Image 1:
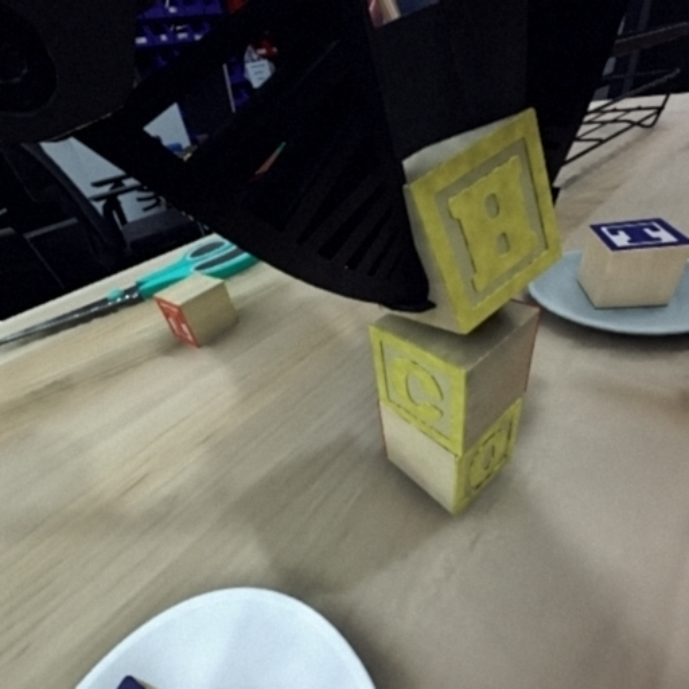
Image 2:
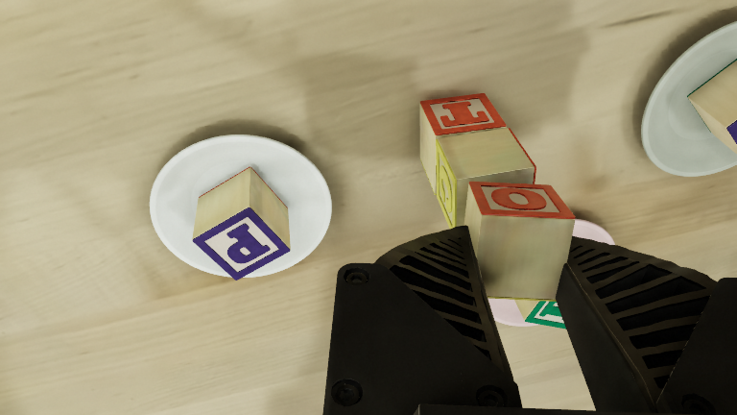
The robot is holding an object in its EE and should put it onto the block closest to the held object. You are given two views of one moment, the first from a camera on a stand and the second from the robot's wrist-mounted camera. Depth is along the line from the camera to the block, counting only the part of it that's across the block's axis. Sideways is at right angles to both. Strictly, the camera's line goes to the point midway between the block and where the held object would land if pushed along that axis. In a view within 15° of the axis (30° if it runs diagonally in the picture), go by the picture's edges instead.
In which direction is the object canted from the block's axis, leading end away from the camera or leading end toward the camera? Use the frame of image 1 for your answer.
Toward
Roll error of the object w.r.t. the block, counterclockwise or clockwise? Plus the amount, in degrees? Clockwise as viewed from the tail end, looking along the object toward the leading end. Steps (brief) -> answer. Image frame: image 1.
Across its leading end, its midline runs from [415, 321] to [503, 255]
Matched to the block, that would run from [422, 322] to [496, 255]
So it's rolled about 8° clockwise
=> Clockwise, 8 degrees
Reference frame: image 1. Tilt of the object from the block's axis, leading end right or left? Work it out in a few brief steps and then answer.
Leading end at [461, 286]
20 mm back along its center line: [433, 205]
If it were straight, that would be at [464, 198]
The difference has a component of 31.3 px left
At about 5.1 px/mm, that's 31.3 / 5.1 = 6.1 mm
Its tail end leans asin(6.1 / 20) = 18° that way, so its leading end points right
=> Right
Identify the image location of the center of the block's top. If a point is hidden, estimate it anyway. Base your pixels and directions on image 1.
[452, 315]
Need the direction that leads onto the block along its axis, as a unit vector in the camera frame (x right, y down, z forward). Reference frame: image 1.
[0.16, 0.79, 0.59]
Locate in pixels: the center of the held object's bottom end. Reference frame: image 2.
[504, 221]
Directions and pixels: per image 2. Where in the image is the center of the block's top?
[494, 205]
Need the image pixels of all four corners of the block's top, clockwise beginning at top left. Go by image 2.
[455, 180], [536, 167], [529, 227], [455, 240]
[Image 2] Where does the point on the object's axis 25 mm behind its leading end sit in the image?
[519, 253]
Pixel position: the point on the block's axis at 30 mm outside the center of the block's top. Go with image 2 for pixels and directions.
[523, 259]
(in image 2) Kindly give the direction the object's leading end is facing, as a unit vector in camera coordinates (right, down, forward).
[0.03, -0.38, 0.92]
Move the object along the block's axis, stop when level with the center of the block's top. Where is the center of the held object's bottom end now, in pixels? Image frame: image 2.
[497, 208]
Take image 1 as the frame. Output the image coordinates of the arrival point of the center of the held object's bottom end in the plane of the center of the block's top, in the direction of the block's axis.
[460, 316]
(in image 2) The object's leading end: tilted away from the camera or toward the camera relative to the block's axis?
Away
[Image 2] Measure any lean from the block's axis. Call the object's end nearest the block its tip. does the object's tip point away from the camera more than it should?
yes
